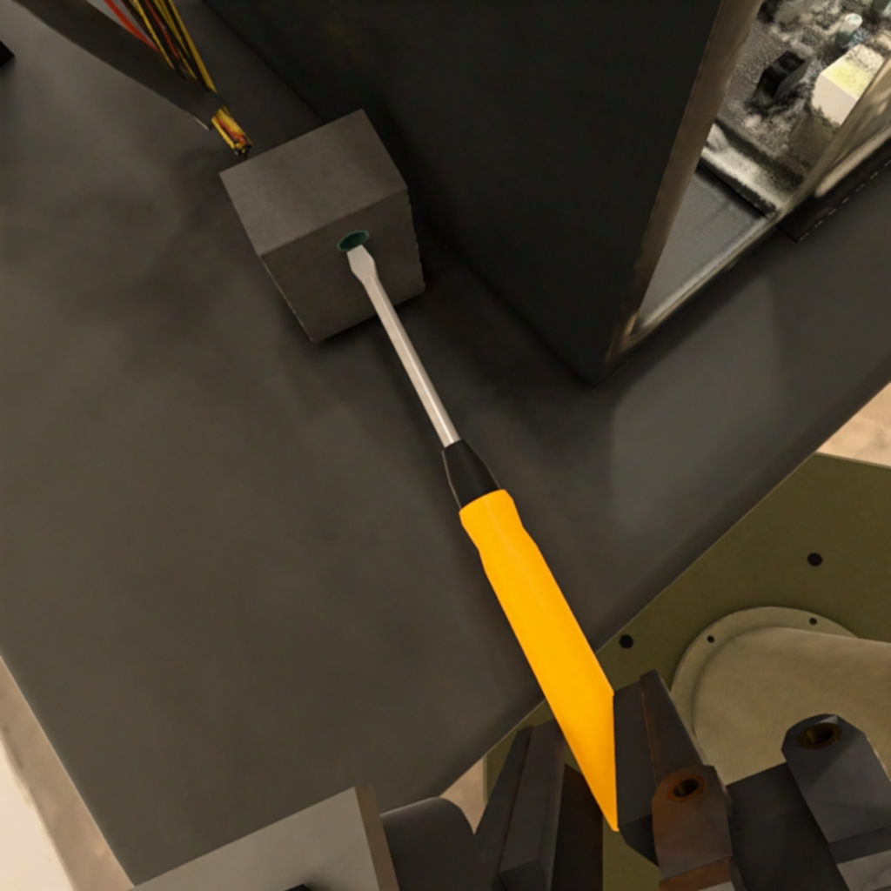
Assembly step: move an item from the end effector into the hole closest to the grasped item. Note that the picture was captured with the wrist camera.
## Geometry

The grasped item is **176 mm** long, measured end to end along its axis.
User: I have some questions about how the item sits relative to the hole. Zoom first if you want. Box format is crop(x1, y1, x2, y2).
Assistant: crop(290, 200, 420, 330)
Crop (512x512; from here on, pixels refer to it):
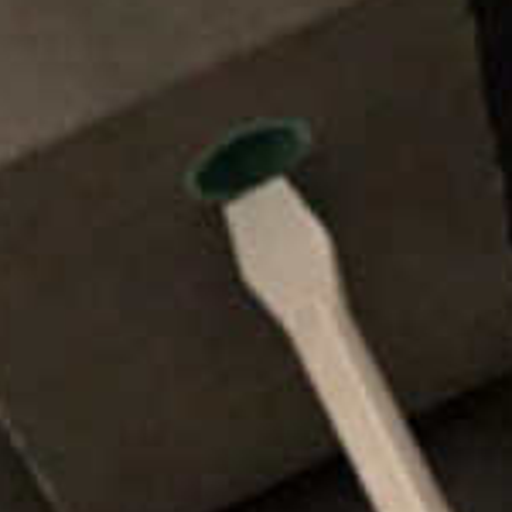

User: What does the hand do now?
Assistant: Move the item 1 mm right and 2 mm closer to the camera. Then slide it straight in.

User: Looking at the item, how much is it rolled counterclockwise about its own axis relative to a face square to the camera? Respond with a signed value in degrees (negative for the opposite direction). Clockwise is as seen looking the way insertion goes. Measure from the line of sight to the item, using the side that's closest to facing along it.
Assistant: 2
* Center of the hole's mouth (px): (249, 159)
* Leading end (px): (254, 194)
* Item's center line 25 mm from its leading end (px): (378, 440)
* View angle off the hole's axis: 54°
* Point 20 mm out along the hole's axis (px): (352, 357)
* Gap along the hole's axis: 2 mm
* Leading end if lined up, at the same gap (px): (259, 178)
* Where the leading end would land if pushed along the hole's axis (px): (245, 175)
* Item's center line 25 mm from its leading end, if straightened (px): (384, 442)
